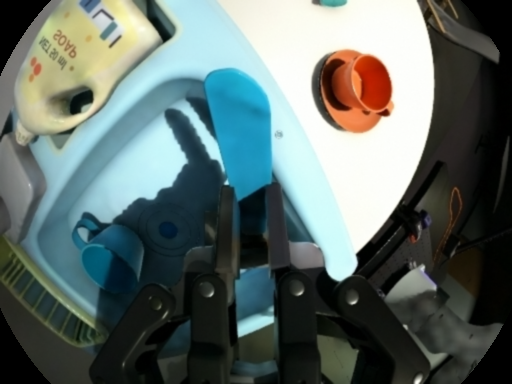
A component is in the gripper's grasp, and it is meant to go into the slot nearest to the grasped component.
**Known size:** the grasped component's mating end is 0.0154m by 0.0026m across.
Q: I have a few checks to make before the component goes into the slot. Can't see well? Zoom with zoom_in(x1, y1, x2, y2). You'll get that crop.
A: zoom_in(210, 170, 310, 270)
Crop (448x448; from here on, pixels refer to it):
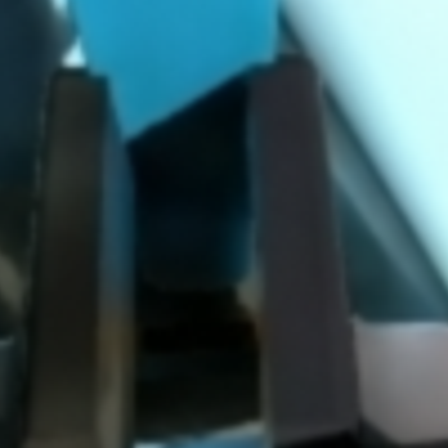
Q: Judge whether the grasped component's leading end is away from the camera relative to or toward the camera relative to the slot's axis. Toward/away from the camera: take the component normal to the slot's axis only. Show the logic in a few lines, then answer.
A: Leading end at (199, 283), slot at (199, 336)
Gap along the axis ≈ 2.4 mm
Pushed straight in, it lands at (197, 290)
Its miss has a component of 43.3 px away from the camera
Scale that way ≈ 5.95 px/mm
Offset = 43.3 / 5.95 = 7.3 mm
Answer: away
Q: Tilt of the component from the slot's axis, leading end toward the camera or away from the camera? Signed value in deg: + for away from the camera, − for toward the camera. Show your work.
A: Leading end at (199, 283)
50 mm back along its center line: (170, 95)
If it were straight, that would be at (269, 59)
The difference has a component of 56.6 px toward the camera
At about 7.41 px/mm, that's 56.6 / 7.41 = 7.6 mm
Its tail end leans asin(7.6 / 50) = 9° that way, so its leading end points away from the camera
Answer: 9
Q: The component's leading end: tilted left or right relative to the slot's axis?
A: right
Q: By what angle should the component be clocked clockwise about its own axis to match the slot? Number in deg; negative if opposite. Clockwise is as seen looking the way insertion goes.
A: -5
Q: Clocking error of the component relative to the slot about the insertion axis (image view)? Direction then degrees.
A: CW 5 deg
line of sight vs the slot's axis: 25°
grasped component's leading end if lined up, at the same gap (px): (202, 330)
